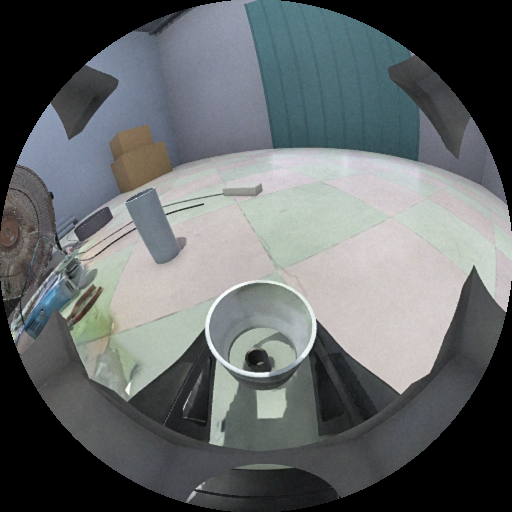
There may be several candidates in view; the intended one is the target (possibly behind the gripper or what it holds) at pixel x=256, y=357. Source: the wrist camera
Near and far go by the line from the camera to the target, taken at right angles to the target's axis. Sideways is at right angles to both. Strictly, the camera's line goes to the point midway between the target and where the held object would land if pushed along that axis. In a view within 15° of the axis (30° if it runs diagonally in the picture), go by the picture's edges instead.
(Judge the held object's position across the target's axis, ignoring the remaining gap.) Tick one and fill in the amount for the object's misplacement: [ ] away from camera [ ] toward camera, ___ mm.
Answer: Toward camera, 3 mm

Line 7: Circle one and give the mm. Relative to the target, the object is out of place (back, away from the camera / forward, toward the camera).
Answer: Forward, toward the camera, 3 mm

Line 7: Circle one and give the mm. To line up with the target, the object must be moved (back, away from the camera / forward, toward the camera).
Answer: Back, away from the camera, 3 mm

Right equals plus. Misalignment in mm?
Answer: 5 mm

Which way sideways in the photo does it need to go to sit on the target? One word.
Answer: left

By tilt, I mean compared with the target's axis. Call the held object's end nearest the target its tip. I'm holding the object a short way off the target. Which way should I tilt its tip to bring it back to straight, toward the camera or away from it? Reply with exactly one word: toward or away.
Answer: toward

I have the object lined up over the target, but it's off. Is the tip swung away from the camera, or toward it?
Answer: Away from the camera.

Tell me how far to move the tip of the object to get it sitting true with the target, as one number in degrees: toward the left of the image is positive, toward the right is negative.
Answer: -5°

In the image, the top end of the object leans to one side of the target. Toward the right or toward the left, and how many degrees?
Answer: Toward the right, 5°
